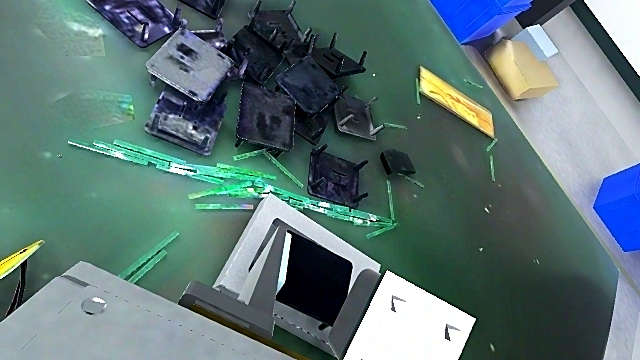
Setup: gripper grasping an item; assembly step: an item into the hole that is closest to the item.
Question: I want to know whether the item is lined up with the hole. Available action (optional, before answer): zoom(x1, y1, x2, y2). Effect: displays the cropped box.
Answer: zoom(160, 110, 410, 360)
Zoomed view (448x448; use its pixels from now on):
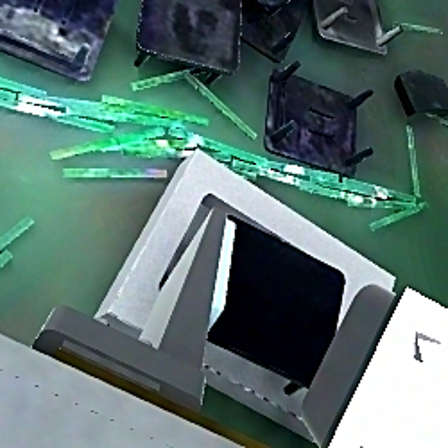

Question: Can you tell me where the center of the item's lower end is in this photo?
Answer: (247, 321)

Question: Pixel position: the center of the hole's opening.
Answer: (241, 273)

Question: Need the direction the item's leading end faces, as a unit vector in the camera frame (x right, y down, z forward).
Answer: [-0.44, 0.62, 0.65]

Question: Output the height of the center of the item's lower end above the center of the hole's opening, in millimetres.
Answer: 8.3

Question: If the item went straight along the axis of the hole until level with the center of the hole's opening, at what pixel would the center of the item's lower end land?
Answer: (235, 325)

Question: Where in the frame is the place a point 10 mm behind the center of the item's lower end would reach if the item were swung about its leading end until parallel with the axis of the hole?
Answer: (262, 316)

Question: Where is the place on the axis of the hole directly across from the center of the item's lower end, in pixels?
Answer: (253, 268)

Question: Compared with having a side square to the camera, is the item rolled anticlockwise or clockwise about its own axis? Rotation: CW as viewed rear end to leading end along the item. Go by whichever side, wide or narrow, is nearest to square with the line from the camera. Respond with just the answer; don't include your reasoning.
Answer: Anticlockwise

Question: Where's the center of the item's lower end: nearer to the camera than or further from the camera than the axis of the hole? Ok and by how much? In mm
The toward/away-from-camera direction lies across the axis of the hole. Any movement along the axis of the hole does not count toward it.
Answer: 8.3 mm nearer

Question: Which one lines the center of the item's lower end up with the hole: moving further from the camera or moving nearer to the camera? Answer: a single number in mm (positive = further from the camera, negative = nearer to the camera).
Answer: 8.3

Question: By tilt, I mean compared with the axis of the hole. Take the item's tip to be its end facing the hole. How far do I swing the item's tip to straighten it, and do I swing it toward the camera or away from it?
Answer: 3°, away from the camera

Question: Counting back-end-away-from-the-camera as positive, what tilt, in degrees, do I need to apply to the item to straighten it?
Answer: -3 degrees

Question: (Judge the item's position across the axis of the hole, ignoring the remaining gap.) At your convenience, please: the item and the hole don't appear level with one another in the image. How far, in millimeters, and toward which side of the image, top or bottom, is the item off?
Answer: Toward the bottom, 14.2 mm

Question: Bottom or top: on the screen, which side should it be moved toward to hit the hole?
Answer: top

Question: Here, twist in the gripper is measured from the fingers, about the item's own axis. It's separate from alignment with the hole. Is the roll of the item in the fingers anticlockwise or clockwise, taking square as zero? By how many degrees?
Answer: 1 degree clockwise
